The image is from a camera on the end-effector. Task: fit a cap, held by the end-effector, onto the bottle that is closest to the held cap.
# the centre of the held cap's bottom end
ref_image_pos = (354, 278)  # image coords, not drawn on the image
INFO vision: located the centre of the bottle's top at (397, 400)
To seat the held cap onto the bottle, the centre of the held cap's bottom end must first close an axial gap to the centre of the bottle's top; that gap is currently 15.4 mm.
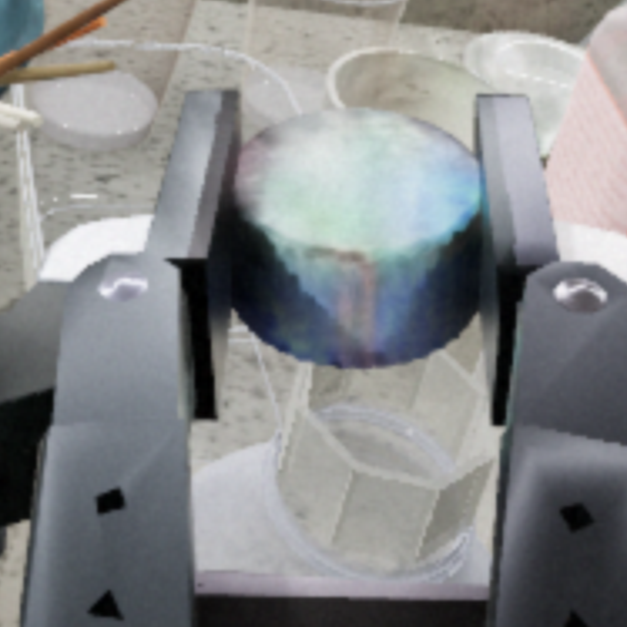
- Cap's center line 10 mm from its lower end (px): (355, 213)
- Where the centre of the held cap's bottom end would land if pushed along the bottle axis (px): (327, 370)
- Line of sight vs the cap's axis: 52°
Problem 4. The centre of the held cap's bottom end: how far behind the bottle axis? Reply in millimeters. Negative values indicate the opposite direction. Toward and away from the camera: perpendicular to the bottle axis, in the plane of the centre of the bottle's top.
0.7
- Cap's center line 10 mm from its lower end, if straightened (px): (372, 215)
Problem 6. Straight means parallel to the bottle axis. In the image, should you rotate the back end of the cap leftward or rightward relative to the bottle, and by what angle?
Rightward, 13°
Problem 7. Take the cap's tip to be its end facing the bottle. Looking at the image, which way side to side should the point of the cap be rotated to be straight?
Left
